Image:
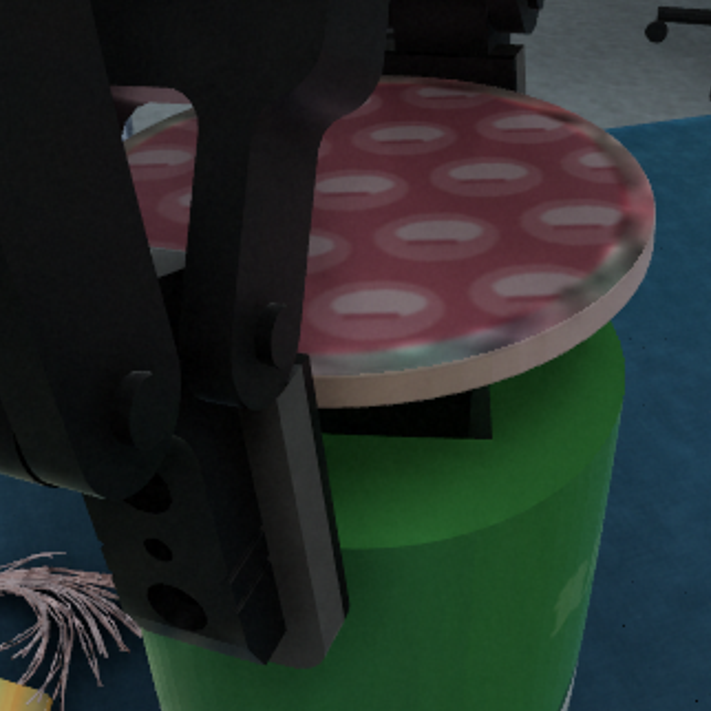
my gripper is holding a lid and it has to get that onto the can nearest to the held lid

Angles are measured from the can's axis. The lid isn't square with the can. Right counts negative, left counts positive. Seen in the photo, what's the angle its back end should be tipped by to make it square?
-3°

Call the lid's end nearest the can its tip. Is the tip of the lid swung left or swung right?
It's swung right.

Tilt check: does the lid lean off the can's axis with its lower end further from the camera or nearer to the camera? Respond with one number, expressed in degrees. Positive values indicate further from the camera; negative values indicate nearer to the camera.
-2

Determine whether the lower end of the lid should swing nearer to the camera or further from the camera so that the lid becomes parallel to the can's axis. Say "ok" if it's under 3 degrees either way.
ok

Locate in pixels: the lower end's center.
(353, 219)

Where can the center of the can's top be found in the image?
(356, 345)

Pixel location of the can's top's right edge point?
(623, 343)

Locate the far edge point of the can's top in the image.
(356, 205)

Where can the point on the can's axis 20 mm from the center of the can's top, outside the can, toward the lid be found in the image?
(356, 210)

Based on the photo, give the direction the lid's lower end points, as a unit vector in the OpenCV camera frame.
[0.06, 0.88, 0.47]

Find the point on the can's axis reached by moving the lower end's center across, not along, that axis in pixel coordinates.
(356, 221)

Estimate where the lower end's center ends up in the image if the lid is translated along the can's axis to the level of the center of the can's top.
(353, 343)
